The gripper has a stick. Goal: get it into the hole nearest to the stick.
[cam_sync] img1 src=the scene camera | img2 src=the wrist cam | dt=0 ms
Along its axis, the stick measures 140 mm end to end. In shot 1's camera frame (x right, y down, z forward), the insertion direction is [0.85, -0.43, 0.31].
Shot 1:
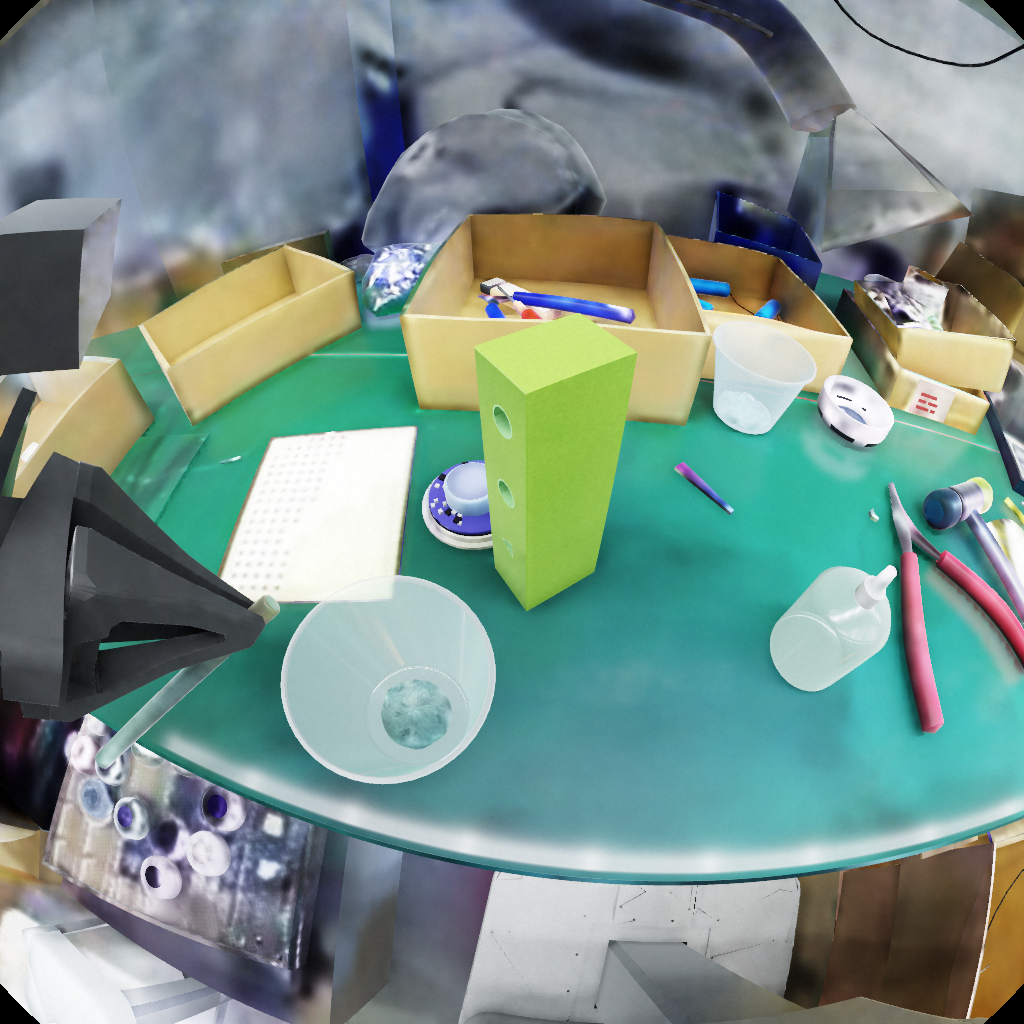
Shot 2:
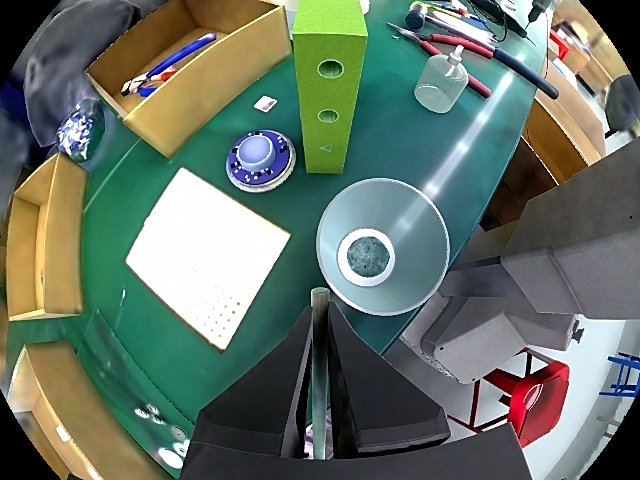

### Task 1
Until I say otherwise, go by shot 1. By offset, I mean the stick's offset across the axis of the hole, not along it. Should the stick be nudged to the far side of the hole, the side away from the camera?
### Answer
No

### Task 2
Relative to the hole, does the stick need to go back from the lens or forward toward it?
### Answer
Forward toward the lens, 1.3 mm.

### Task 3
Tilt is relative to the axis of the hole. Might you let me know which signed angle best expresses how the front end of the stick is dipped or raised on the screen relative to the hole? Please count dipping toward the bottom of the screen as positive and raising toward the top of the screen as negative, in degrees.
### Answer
-12°

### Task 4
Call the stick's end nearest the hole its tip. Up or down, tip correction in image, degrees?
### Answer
Down 12°

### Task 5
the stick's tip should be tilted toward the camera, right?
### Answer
no

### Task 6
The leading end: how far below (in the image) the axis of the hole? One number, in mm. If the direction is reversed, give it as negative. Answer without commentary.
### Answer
-1.9

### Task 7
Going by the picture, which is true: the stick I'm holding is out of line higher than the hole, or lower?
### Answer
higher

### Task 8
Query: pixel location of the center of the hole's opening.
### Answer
[505, 493]

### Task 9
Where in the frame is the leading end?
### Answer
[272, 602]

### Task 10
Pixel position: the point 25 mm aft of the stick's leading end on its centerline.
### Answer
[229, 640]

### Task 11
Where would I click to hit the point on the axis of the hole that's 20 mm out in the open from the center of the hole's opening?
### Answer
[459, 516]

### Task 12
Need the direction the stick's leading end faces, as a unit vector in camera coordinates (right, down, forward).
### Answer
[0.79, -0.61, 0.04]

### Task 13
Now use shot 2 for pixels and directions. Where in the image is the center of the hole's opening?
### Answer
[328, 116]

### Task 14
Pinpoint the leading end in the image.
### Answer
[320, 289]

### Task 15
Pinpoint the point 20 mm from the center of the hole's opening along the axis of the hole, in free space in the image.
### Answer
[328, 144]

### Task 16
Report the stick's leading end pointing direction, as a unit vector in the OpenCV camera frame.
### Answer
[0.01, -0.99, -0.14]

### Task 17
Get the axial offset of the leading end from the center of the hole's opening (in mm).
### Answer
94.6

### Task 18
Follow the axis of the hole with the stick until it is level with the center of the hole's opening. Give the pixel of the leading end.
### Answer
[324, 115]

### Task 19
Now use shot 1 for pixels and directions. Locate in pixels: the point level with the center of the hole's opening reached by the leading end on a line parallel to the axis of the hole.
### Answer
[502, 489]

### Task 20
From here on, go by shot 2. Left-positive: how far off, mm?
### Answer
2.3 mm

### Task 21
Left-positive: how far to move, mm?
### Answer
-2.3 mm
